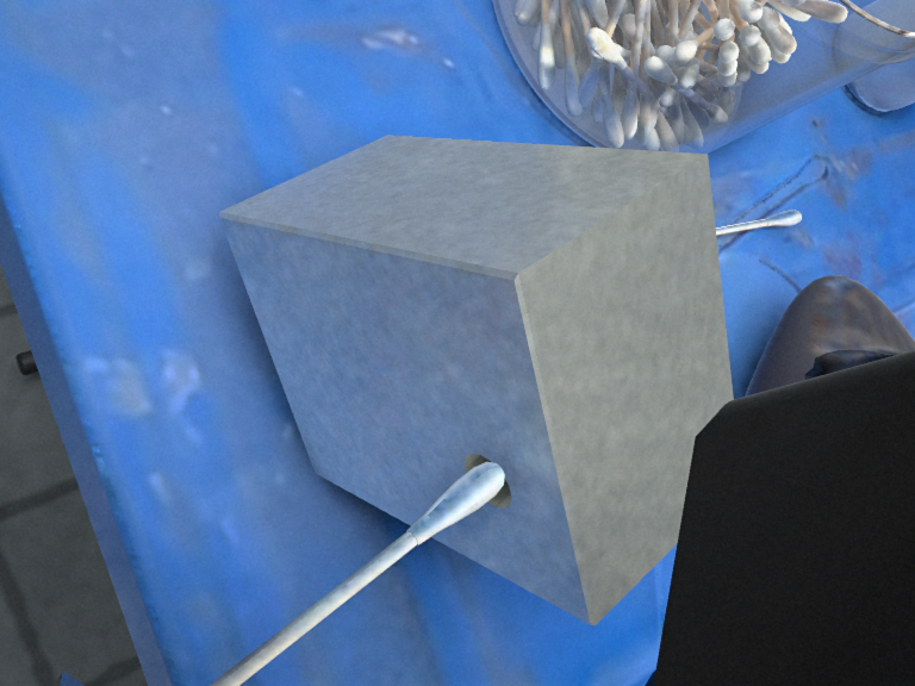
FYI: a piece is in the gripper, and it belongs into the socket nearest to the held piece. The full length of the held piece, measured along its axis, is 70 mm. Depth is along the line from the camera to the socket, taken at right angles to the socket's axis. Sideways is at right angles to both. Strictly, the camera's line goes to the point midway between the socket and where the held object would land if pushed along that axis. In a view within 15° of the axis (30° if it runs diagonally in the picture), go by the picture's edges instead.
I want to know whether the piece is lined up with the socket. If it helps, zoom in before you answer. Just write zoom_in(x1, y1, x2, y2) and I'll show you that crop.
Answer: zoom_in(340, 300, 670, 630)
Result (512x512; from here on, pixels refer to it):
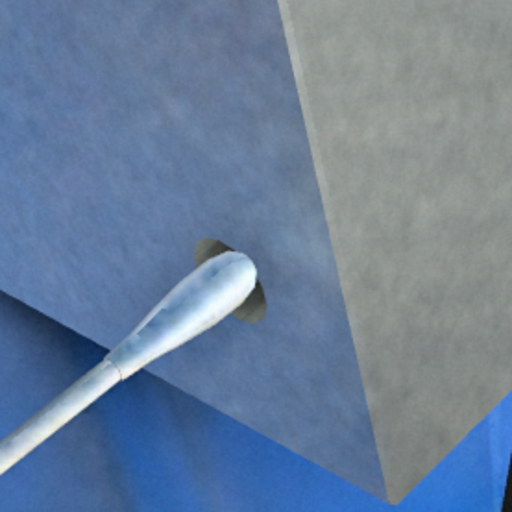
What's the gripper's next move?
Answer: Swing the piece's back end 4.1° nearer to the camera, pivoting on its leading end. Shift the piece 8.9 mm further from the camera. Then slide it straight in.
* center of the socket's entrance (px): [229, 280]
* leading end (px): [248, 262]
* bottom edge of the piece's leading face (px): [263, 281]
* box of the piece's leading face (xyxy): [232, 242, 265, 282]
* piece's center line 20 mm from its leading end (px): [63, 408]
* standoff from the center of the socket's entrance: 2.3 mm
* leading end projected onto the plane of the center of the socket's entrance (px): [267, 247]
